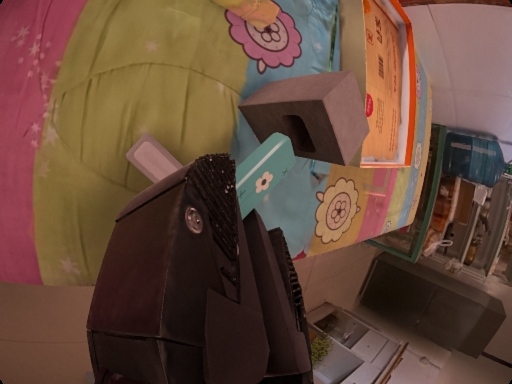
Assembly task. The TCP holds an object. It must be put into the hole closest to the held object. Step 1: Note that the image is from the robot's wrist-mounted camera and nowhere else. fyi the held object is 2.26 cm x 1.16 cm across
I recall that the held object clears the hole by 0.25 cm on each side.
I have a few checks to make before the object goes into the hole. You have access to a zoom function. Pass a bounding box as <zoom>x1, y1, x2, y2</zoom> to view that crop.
<zoom>210, 100, 350, 240</zoom>
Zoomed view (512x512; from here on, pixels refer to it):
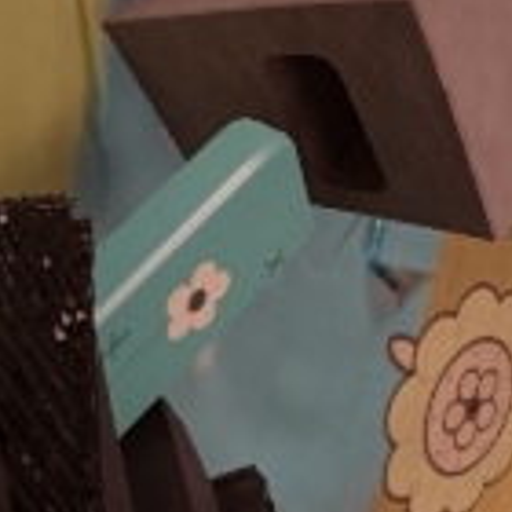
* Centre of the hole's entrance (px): (325, 125)
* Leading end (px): (282, 171)
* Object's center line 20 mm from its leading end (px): (197, 256)
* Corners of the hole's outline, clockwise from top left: (254, 55), (330, 54), (392, 196), (319, 184)
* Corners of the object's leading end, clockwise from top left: (241, 109), (296, 131), (320, 229), (271, 205)
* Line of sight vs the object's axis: 62°
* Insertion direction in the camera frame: [0.65, -0.71, 0.27]
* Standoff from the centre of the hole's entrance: 11.8 mm
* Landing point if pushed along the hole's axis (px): (325, 126)
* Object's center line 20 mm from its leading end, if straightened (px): (201, 257)
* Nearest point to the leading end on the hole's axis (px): (282, 170)

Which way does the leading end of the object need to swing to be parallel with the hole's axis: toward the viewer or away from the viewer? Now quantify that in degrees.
2° away

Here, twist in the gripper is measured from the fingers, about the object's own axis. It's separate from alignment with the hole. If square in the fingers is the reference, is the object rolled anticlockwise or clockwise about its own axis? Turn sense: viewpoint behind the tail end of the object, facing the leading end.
Clockwise

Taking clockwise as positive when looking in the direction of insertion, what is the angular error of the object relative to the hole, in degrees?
16°
